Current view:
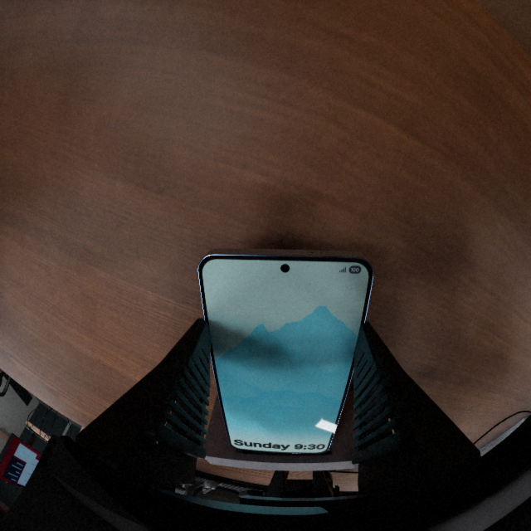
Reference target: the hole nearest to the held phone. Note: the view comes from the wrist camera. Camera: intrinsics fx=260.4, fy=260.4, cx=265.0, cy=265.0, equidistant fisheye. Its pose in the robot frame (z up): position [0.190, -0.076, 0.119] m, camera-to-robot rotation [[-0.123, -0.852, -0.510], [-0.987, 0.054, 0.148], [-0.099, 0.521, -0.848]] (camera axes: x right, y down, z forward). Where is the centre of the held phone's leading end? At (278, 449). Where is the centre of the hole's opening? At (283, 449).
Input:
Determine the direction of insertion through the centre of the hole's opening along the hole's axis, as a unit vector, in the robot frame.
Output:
[-1.00, -0.05, 0.00]

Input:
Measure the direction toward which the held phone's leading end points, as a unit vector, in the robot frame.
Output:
[-0.98, 0.10, 0.17]

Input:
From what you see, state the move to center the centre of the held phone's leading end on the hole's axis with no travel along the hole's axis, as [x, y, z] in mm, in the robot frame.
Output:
[0.1, -2.1, -2.3]

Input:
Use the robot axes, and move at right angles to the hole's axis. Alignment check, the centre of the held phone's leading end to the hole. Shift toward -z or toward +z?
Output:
-z

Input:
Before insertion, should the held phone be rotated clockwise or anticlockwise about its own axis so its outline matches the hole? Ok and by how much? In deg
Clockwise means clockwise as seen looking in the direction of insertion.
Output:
2° clockwise

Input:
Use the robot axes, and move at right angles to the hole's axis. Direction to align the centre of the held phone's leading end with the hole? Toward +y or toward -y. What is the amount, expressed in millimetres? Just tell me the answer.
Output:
2.1 mm -y

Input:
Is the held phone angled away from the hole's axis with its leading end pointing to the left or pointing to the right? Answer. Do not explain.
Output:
Left

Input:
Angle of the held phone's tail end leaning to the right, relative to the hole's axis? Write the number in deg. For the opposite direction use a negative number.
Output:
+12

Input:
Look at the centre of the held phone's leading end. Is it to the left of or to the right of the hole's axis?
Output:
Left

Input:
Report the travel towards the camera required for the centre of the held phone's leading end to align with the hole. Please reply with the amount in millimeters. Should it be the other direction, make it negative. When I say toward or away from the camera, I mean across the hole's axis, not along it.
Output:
-1.2

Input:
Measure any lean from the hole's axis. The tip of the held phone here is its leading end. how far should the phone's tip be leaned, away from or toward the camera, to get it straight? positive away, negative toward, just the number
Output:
+6°

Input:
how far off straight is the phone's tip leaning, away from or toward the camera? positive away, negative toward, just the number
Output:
-6°
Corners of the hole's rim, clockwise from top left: (237, 441), (332, 442), (332, 454), (234, 452)
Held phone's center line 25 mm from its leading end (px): (279, 432)
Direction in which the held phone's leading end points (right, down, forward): [0.01, 0.93, 0.37]
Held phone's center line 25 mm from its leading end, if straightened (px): (273, 437)
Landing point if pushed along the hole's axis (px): (280, 452)
